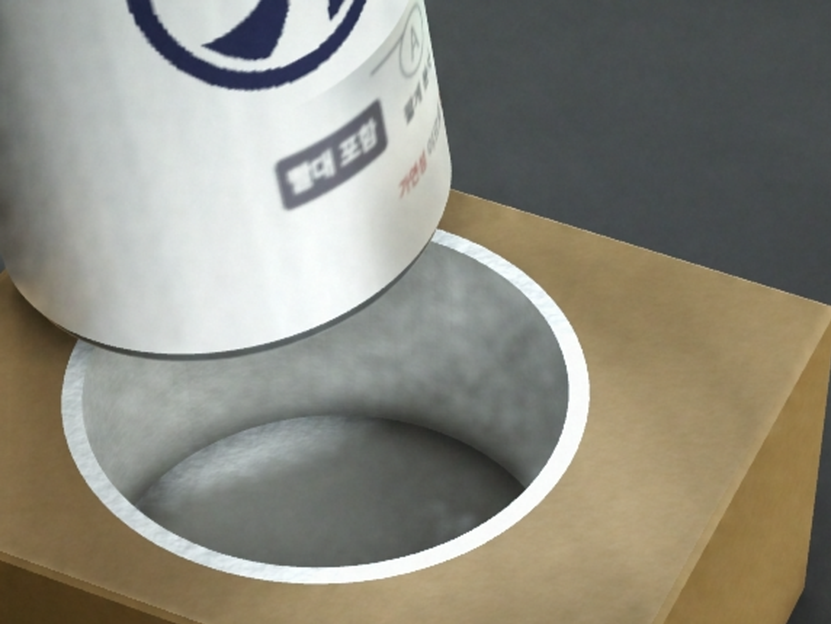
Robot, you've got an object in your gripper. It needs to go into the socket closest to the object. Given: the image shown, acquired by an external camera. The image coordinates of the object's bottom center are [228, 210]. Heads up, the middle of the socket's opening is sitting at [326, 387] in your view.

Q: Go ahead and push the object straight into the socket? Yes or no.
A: No. Swing the object's back end 7 degrees right, pivoting on its bottom. Move the object 0.011 m right and 0.025 m to the near side. Then push it straight in.
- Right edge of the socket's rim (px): [568, 374]
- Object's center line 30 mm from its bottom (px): [185, 32]
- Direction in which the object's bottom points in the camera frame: [0.10, 0.70, 0.71]
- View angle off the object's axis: 50 degrees
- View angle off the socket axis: 46 degrees
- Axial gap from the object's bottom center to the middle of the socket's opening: 0.009 m
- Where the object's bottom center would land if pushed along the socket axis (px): [232, 260]
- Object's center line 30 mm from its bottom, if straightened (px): [216, 30]
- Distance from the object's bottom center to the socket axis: 0.028 m
